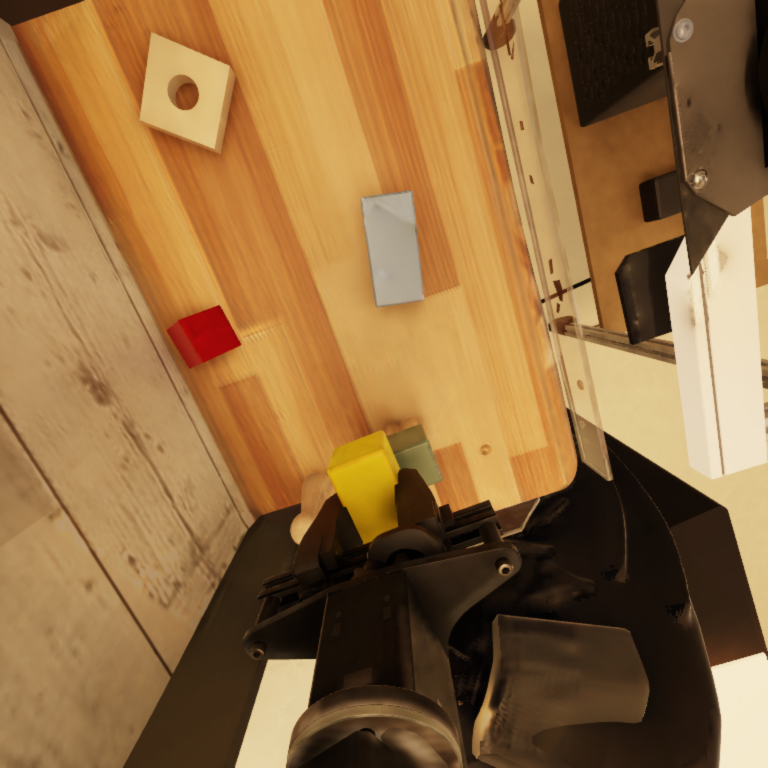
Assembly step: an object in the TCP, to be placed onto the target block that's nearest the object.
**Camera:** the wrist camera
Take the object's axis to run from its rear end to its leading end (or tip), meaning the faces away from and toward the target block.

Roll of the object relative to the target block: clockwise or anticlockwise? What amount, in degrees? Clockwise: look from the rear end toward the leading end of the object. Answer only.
anticlockwise, 1°
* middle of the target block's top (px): [413, 469]
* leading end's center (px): [379, 486]
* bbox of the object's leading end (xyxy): [333, 428, 424, 541]
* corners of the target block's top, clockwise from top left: [381, 457], [428, 440], [444, 481], [398, 498]
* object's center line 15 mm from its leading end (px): [379, 500]
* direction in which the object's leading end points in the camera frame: [0.00, -0.21, 0.98]
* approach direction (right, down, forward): [-0.03, -0.25, 0.97]
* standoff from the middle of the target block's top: 15 mm
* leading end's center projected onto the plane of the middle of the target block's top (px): [379, 473]
